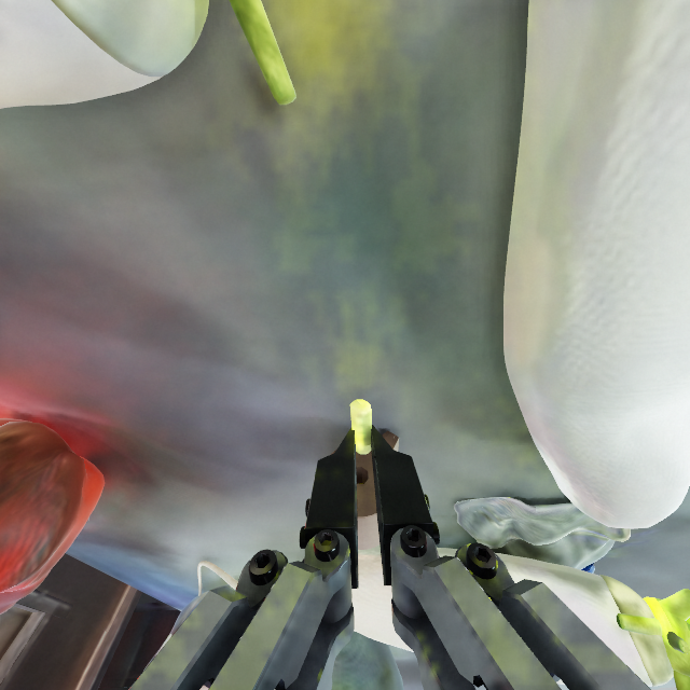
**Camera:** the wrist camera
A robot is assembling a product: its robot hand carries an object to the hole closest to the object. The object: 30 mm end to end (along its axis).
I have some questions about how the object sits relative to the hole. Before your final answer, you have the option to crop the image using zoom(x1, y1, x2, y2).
zoom(300, 390, 420, 510)
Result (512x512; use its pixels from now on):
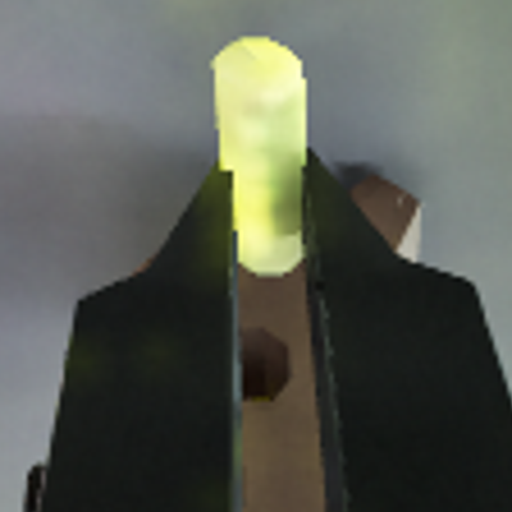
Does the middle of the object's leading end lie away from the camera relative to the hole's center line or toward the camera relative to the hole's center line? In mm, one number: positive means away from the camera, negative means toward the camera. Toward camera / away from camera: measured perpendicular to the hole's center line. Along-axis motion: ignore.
-2
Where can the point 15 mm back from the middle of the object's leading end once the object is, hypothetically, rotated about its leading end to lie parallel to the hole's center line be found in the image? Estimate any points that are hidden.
(265, 160)
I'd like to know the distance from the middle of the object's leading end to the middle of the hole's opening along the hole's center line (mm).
27 mm
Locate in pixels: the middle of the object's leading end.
(269, 249)
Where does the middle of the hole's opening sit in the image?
(251, 364)
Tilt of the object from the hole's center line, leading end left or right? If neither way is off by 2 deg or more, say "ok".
ok
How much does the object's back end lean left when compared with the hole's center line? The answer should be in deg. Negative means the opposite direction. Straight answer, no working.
0
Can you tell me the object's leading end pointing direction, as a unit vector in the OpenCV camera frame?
[0.07, 0.82, 0.57]
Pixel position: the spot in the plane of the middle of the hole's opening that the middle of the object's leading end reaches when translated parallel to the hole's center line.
(274, 382)
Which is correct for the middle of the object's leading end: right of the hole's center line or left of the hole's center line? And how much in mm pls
right, 3 mm
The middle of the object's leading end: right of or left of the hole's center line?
right
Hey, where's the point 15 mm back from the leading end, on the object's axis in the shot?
(264, 159)
